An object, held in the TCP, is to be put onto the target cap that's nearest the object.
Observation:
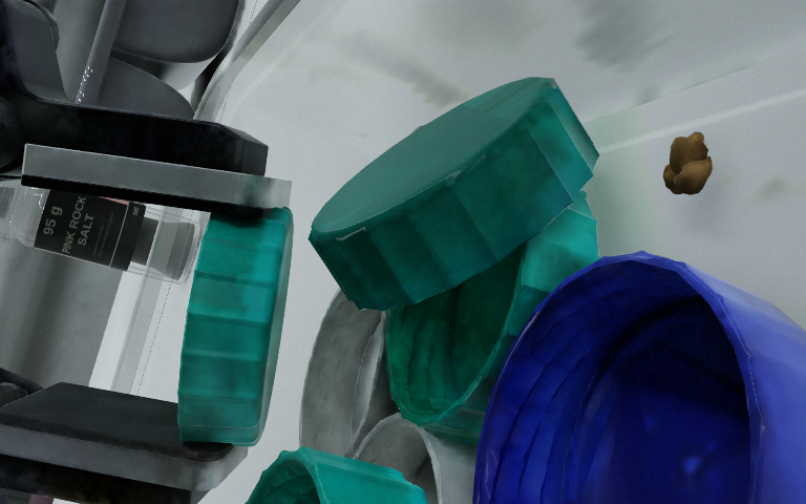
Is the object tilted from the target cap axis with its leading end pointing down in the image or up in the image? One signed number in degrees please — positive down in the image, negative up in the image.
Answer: -6.5
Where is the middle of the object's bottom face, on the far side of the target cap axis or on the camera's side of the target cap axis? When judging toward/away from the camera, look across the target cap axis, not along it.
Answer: camera's side
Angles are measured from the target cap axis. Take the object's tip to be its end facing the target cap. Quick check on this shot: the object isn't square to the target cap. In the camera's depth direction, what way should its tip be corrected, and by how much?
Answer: Away from the camera, 16.6°
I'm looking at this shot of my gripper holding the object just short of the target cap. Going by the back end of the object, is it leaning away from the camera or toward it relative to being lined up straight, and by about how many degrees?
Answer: Away from the camera, 16.6°
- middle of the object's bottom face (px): (278, 325)
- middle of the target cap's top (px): (337, 370)
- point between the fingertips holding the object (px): (258, 324)
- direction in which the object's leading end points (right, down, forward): [0.99, 0.14, 0.09]
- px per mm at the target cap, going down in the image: 5.5
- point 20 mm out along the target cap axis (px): (231, 345)
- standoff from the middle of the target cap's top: 14.9 mm
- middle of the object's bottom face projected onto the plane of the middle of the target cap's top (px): (359, 346)
